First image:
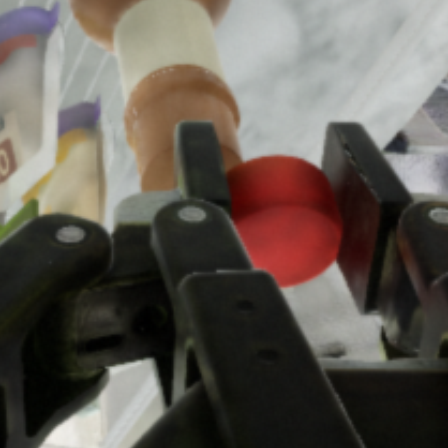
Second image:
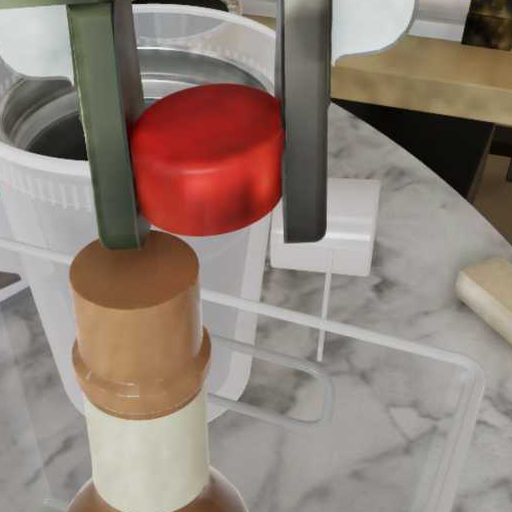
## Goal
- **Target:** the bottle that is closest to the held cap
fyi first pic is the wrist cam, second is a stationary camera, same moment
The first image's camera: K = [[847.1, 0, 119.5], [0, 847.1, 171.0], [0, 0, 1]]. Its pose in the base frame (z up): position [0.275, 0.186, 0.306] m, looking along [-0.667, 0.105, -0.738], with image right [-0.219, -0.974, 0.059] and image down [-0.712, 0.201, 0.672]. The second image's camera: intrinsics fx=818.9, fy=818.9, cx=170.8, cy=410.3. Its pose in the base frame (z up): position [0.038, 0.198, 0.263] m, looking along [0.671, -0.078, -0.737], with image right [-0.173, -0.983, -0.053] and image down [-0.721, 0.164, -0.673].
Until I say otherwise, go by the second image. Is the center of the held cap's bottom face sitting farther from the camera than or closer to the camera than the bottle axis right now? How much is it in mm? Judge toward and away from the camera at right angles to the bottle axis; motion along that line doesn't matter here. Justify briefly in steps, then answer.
The second image: leading end at (210, 190), bottle at (133, 266)
The first image: leading end at (269, 202), bottle at (193, 182)
Let g be the gap along the axis, d the offset away from the second image's camera, and s the offset to the right in the second image
s ≈ 13.7 mm
In the second image it looks 11.0 mm out along the axis: 0.79 g + 0.61 d - 0.04 s = 11.0
In the first image it looks 6.5 mm out along the axis: 0.69 g - 0.72 d + 0.07 s = 6.5
Solving: g = 11.8 mm, d = 3.6 mm
Final answer: farther, 3.6 mm
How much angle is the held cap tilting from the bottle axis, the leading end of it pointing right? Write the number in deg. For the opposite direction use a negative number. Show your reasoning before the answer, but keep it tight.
Leading end at (210, 190)
10 mm back along its center line: (205, 134)
If it were straight, that would be at (209, 133)
The difference has a component of 4.5 px left
At about 6.49 px/mm, that's 4.5 / 6.49 = 0.7 mm
Its tail end leans asin(0.7 / 10) = 4° that way, so its leading end points right
Final answer: 4
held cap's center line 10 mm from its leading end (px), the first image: (275, 239)
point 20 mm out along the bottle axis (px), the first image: (205, 252)
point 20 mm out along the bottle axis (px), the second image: (121, 162)
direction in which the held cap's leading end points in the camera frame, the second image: [0.12, 0.66, 0.74]
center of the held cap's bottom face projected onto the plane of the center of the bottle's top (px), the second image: (211, 248)
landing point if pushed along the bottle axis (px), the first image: (258, 162)
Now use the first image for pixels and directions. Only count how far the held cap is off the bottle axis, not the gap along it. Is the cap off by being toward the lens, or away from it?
Toward the lens, 1.4 mm.
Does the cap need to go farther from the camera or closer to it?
Farther from the camera, by 1.4 mm.
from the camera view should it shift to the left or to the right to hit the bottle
to the left
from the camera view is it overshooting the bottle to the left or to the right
to the right
